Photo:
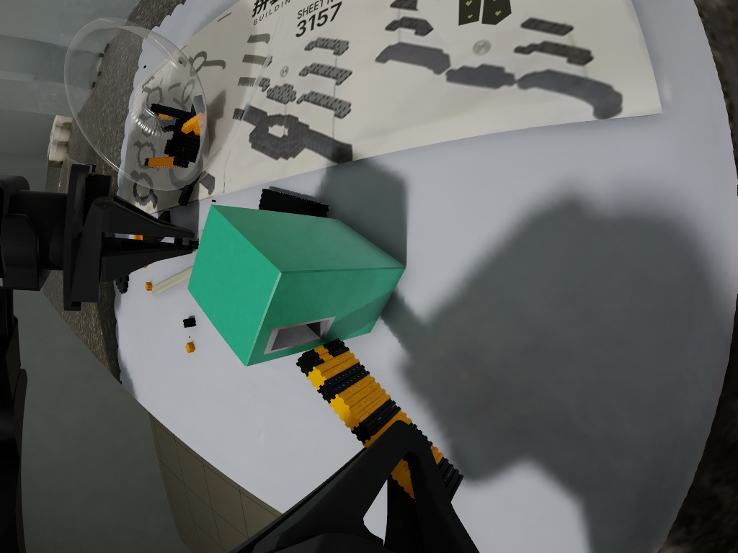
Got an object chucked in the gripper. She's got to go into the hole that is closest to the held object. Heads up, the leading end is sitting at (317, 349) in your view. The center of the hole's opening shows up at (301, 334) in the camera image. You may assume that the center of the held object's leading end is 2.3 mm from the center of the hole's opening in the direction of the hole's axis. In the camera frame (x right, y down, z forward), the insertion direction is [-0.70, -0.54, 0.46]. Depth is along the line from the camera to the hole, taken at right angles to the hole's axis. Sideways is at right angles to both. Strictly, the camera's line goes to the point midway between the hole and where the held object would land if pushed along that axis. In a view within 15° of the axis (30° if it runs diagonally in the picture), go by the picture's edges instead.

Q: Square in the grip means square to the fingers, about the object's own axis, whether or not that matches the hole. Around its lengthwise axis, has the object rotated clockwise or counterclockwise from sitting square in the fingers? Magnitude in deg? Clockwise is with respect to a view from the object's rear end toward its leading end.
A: Clockwise, 2 degrees
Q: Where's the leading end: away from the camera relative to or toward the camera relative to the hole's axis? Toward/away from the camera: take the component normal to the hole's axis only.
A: Away
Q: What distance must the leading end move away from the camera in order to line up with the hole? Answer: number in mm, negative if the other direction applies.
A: -13.5
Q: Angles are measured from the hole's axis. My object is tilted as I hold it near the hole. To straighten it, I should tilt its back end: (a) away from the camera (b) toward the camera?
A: b
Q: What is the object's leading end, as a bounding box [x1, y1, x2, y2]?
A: [294, 337, 339, 362]
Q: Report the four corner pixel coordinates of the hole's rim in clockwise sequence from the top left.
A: (279, 329), (329, 319), (320, 338), (270, 350)
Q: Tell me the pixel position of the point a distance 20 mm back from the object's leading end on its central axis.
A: (350, 389)
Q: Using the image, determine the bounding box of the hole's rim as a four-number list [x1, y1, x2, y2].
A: [270, 319, 329, 350]
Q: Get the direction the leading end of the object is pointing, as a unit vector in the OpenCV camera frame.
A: [-0.65, -0.71, 0.28]
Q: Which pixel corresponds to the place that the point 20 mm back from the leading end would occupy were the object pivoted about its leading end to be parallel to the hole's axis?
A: (353, 383)
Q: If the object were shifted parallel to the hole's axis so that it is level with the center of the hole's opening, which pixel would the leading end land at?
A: (314, 345)
